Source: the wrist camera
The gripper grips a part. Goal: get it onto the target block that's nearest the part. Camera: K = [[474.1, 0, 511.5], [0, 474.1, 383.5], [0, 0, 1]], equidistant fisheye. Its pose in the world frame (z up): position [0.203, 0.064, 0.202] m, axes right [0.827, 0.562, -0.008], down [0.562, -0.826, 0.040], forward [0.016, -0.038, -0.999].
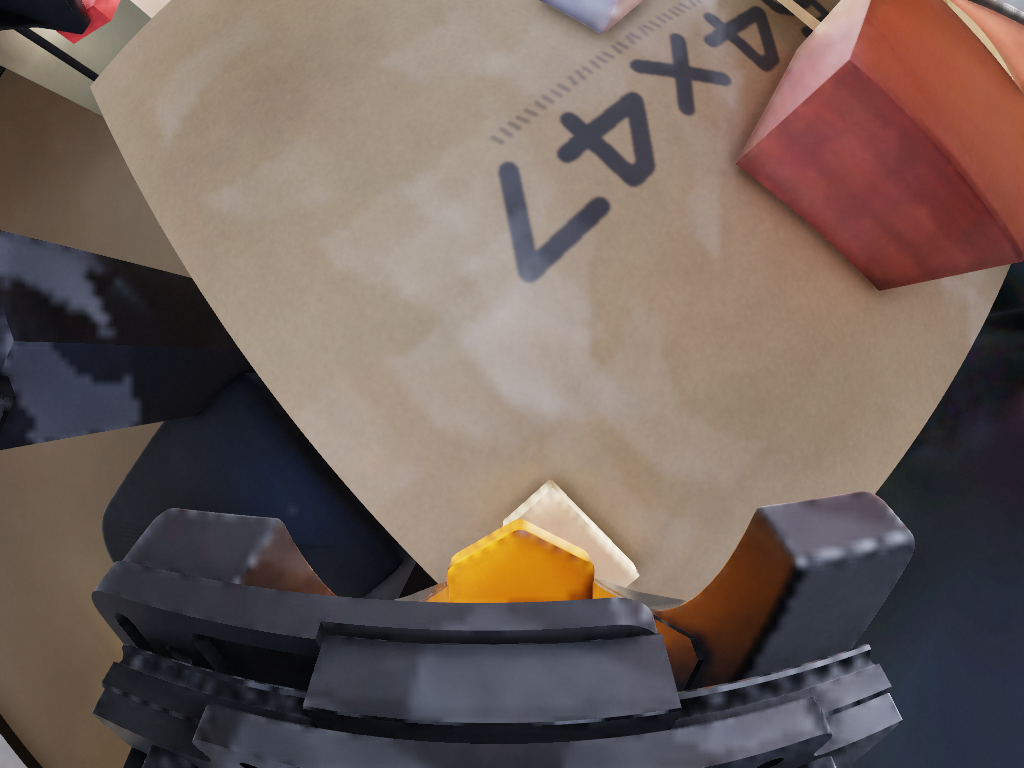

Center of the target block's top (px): (573, 556)
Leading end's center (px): (520, 590)
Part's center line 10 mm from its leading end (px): (521, 601)
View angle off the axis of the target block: 24°
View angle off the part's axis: 22°
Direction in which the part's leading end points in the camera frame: [0.00, 0.06, 1.00]
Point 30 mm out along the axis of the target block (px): (582, 587)
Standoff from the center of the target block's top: 34.4 mm
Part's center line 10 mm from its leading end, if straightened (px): (521, 604)
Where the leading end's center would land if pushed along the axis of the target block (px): (520, 553)
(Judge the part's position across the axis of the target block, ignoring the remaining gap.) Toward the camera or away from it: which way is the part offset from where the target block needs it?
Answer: Toward
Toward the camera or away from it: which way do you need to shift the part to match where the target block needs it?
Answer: Away
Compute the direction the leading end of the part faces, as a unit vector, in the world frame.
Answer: [0.05, -0.09, -1.00]
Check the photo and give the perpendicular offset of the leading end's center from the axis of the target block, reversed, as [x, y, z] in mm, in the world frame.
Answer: [19.4, 11.5, 0.0]
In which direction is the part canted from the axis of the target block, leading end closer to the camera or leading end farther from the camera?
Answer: Farther
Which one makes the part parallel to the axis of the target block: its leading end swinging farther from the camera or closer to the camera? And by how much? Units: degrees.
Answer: 5° closer
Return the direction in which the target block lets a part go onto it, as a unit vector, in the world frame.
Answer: [0.00, 0.00, -1.00]
